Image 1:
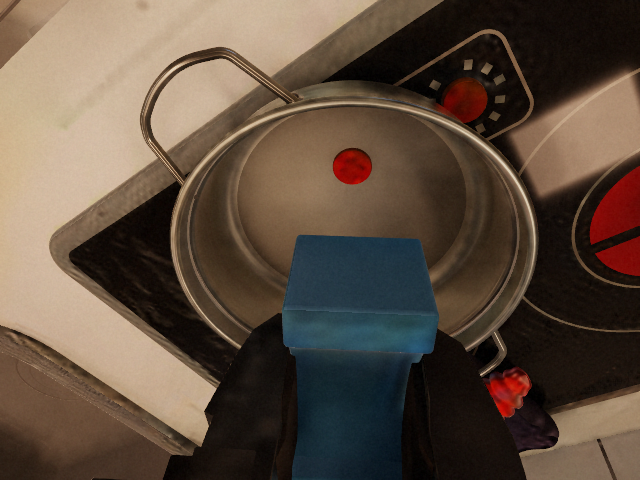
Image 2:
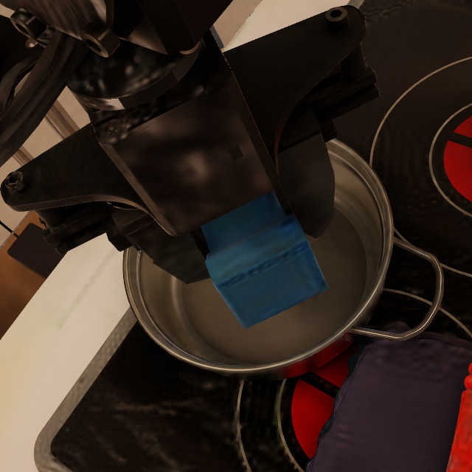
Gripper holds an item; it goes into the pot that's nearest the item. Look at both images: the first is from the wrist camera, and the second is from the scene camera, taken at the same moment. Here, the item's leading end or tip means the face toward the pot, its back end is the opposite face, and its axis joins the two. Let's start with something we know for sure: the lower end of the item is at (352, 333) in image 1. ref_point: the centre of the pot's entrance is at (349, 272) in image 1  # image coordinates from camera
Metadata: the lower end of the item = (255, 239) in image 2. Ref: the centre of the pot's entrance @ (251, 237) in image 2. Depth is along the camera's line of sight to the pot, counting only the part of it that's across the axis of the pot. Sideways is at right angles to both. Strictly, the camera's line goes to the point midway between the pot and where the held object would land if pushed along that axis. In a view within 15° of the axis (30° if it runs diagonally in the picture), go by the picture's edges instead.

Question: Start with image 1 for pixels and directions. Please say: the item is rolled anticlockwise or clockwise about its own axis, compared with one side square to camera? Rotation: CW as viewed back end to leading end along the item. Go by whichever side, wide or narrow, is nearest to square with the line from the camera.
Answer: clockwise

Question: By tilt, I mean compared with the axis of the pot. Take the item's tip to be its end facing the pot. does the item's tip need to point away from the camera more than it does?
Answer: no

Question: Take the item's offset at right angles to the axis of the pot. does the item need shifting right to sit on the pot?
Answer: no

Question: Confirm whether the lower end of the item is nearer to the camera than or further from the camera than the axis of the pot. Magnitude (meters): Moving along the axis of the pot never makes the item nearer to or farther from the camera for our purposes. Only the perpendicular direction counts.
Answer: further, 0.0101 m

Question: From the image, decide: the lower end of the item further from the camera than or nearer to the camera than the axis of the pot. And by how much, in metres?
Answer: further, 0.0101 m
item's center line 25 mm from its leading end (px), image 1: (353, 410)
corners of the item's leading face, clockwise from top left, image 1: (296, 232), (421, 236), (396, 413), (300, 408)
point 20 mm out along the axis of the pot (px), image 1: (348, 327)
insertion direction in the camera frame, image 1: [0.06, -0.61, 0.79]
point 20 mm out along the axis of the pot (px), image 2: (235, 209)
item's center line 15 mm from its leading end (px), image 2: (241, 213)
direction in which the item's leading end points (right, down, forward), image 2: [0.32, 0.56, 0.77]
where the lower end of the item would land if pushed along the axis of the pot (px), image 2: (265, 257)
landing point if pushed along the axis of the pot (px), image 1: (353, 299)

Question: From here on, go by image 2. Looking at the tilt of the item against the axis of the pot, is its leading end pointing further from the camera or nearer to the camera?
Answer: nearer

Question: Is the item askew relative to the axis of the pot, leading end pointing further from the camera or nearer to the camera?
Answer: nearer

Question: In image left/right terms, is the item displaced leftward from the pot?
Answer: No
